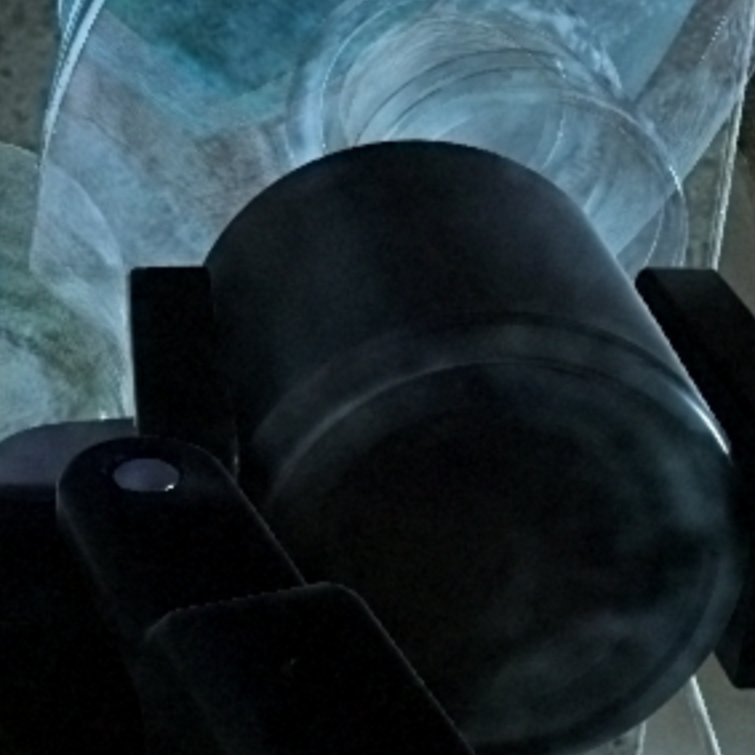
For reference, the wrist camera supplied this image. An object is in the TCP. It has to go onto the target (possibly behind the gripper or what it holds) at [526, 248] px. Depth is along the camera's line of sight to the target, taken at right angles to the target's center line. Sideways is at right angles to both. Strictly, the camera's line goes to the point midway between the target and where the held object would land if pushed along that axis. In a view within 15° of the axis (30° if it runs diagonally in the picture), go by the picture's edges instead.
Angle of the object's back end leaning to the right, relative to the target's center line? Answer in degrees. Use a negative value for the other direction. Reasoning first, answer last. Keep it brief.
Leading end at (404, 343)
30 mm back along its center line: (461, 491)
If it were straight, that would be at (461, 492)
The difference has a component of 0.5 px to the right
At about 12.34 px/mm, that's 0.5 / 12.34 = 0.0 mm
Its back end leans asin(0.0 / 30) = 0° that way
So: 0
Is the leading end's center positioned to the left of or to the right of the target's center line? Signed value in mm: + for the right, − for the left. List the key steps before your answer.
Leading end at (404, 343), target at (526, 248)
Gap along the axis ≈ 18.8 mm
Pushed straight on, it lands at (377, 271)
Its miss has a component of 144.8 px to the left
Scale that way ≈ 9.57 px/mm
Offset = 144.8 / 9.57 = 15.1 mm
So: -15.1
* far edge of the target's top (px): (589, 380)
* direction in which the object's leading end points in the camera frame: [-0.04, -0.38, 0.92]
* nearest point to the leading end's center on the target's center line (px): (569, 318)
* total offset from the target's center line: 16.0 mm
